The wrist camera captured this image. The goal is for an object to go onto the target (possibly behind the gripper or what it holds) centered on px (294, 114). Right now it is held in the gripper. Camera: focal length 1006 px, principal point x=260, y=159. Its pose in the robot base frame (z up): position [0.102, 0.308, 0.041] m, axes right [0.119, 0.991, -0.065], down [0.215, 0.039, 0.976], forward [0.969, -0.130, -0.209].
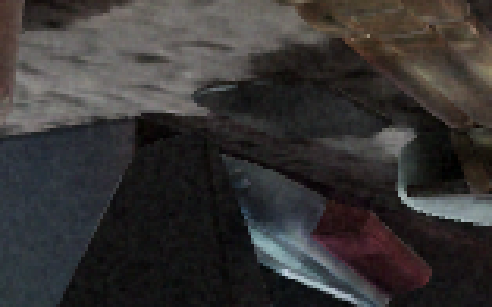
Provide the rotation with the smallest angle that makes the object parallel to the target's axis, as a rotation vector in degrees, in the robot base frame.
[-23, 4, 0]
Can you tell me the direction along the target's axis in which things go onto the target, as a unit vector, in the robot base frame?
[0.00, 0.00, -1.00]
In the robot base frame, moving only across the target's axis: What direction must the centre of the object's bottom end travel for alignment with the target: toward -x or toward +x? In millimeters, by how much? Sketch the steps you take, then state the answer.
Move to the right ≈ -0.5 mm, along [0.10, 1.00, 0.00]
Move away from the viewer ≈ 7.6 mm, along [1.00, -0.10, 0.00]
x: -0.5 × 0.1 + 7.6 × 1.0 = 7.6 mm
=> +x, 7.6 mm
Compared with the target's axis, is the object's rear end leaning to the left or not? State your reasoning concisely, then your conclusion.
Leading end at x=292, y=203
10 mm back along its center line: x=260, y=267
If it were straight, that would be at x=288, y=274
The difference has a component of 28.2 px to the left
At about 7.28 px/mm, that's 28.2 / 7.28 = 3.9 mm
Its rear end leans asin(3.9 / 10) = 23° that way, so its leading end points to the right
=> Yes
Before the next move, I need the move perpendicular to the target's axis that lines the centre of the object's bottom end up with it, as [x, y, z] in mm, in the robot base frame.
[7.6, -1.2, 0.0]
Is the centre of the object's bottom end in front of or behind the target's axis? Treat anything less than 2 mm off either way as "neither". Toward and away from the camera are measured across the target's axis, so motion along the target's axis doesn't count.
In front
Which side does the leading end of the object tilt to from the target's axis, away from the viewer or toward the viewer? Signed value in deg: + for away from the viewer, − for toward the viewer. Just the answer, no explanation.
1
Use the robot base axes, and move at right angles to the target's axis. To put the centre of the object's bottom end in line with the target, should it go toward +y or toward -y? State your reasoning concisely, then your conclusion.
Move to the right ≈ -0.5 mm, along [0.10, 1.00, 0.00]
Move away from the viewer ≈ 7.6 mm, along [1.00, -0.10, 0.00]
y: -0.5 × 1.0 + 7.6 × -0.1 = -1.3 mm
=> -y
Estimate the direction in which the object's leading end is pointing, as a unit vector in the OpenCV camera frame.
[0.45, -0.87, 0.20]
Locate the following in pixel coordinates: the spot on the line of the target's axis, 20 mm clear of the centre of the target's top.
x=286, y=247
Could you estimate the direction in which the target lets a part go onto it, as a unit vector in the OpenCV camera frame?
[0.07, -0.98, 0.21]
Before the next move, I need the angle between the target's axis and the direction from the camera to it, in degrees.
75 degrees
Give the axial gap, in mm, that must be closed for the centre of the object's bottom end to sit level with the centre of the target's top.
14.8 mm
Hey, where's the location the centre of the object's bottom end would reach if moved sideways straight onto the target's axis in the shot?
x=288, y=211
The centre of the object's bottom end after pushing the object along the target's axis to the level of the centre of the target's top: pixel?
x=298, y=101
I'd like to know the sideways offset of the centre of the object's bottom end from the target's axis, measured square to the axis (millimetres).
7.7 mm
